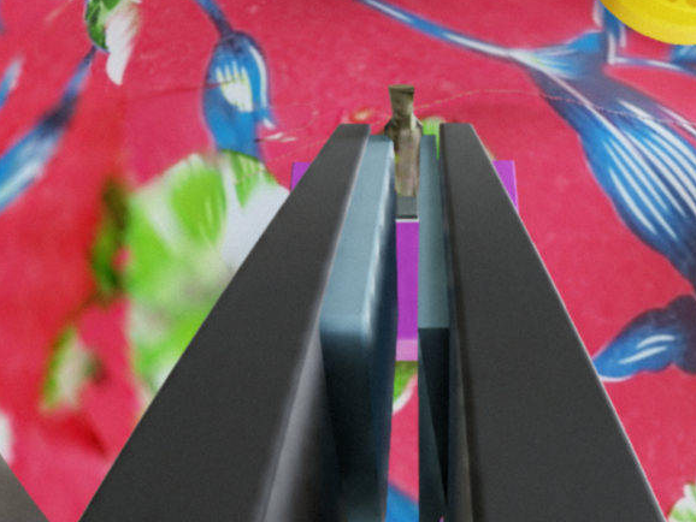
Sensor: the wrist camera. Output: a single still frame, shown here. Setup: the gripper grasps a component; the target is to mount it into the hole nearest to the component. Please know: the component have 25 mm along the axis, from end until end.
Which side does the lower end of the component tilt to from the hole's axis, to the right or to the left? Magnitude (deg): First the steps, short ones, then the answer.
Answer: Lower end at (407, 185)
20 mm back along its center line: (402, 111)
If it were straight, that would be at (405, 115)
The difference has a component of 2.2 px to the left
At about 8.69 px/mm, that's 2.2 / 8.69 = 0.3 mm
Its tail end leans asin(0.3 / 20) = 1° that way, so its lower end points to the right
=> right, 1 deg
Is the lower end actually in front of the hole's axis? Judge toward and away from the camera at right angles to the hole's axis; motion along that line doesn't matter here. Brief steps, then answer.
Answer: Lower end at (407, 185), hole at (406, 202)
Gap along the axis ≈ 17.3 mm
Pushed straight in, it lands at (408, 224)
Its miss has a component of 22.1 px toward the viewer
Scale that way ≈ 5.26 px/mm
Offset = 22.1 / 5.26 = 4.2 mm
=> yes
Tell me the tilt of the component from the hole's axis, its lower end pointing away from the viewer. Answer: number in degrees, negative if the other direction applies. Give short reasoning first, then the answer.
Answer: If it were straight, the component would be seen about 24° from end-on
It's seen about 25° from end-on
Its tail end leans 25 - 24 = 1° away from the viewer, so its lower end points toward the viewer
=> -1
